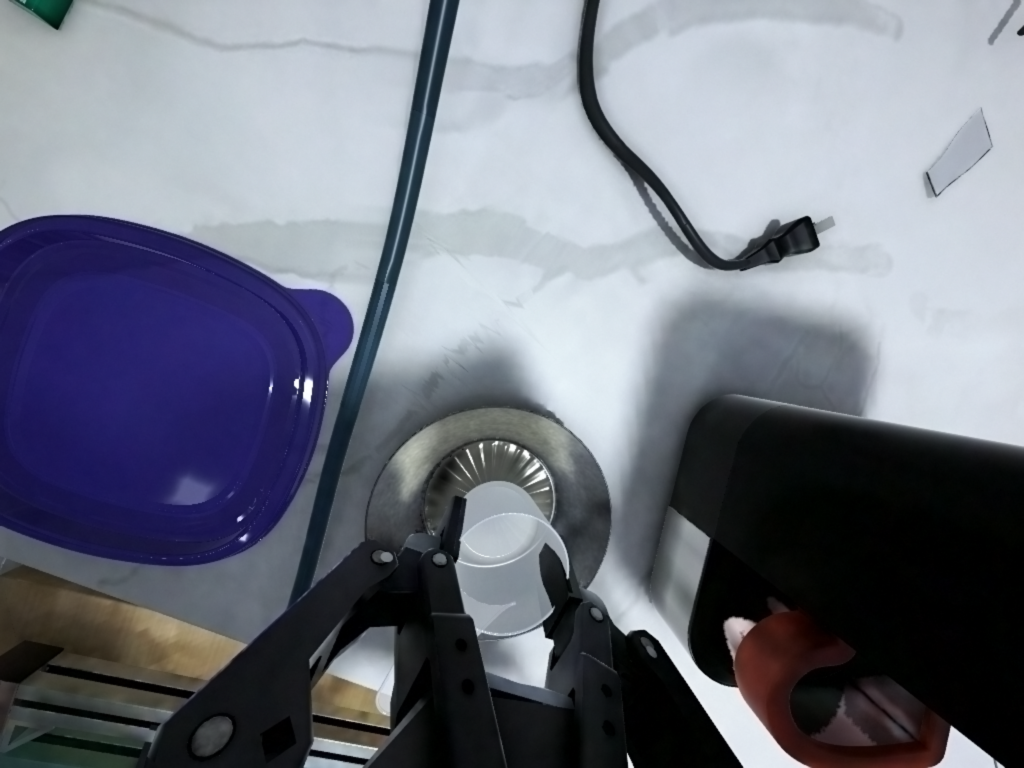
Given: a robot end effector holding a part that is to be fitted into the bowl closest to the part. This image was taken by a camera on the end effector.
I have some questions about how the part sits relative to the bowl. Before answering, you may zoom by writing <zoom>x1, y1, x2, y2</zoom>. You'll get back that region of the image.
<zoom>390, 270, 800, 680</zoom>
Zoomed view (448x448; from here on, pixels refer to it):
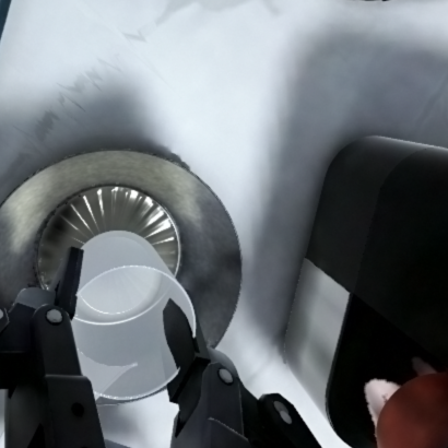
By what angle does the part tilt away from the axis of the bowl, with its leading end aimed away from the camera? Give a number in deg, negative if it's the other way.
4
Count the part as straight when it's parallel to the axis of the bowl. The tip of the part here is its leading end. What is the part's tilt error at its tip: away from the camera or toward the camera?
The tip is off by 4° away from the camera.
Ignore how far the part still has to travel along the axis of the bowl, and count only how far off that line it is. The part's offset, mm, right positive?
1.6 mm
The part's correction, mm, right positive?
-1.6 mm
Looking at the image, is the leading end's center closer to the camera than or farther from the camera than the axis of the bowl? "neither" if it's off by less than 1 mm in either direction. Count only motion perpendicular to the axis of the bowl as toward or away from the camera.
Closer
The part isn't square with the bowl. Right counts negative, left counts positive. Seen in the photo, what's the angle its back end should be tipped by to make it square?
2°
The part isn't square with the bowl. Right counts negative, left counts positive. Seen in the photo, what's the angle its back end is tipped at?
-2°
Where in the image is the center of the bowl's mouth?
(113, 281)
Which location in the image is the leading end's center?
(115, 274)
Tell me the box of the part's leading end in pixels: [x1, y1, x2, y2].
[70, 229, 159, 318]
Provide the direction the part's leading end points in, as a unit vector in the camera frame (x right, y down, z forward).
[-0.15, -0.03, 0.99]
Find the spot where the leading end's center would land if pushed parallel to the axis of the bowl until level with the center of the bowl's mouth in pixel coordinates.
(114, 269)
